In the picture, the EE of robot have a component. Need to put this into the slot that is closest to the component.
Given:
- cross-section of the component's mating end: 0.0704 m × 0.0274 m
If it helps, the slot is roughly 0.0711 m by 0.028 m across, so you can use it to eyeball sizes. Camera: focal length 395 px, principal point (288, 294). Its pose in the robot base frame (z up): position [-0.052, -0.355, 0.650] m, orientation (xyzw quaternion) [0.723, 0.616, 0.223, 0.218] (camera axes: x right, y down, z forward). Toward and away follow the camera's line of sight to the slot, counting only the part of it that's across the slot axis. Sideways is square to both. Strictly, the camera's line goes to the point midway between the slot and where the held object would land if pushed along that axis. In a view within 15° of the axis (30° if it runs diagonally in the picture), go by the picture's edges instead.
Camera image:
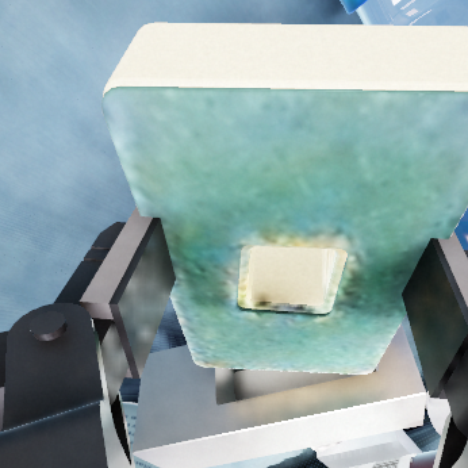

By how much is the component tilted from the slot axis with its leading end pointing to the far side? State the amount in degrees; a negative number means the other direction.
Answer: 7
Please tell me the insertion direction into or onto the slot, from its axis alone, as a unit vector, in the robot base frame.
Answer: [0.95, 0.11, -0.28]
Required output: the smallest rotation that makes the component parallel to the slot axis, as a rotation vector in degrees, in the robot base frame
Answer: [5, -2, 15]
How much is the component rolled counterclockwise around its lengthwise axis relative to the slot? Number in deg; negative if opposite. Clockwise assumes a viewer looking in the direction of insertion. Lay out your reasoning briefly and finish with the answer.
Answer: Across its leading end, its midline runs from (203, 337) to (364, 345)
Matched to the slot, that would run from (202, 348) to (362, 334)
So it's rolled about 9° clockwise
Answer: -9
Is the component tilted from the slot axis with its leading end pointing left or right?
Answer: left
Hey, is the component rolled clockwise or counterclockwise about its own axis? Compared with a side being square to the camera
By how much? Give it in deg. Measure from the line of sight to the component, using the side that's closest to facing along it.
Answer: counterclockwise, 2°
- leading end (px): (284, 341)
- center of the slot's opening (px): (292, 358)
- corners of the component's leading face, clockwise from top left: (208, 309), (361, 317), (367, 376), (198, 368)
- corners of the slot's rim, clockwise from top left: (215, 348), (364, 314), (380, 370), (215, 405)
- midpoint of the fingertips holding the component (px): (293, 248)
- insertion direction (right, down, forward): [0.23, 0.58, 0.78]
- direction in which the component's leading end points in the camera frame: [-0.05, 0.58, 0.81]
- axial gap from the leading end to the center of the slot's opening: 15.0 mm
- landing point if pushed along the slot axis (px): (292, 357)
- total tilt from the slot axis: 16°
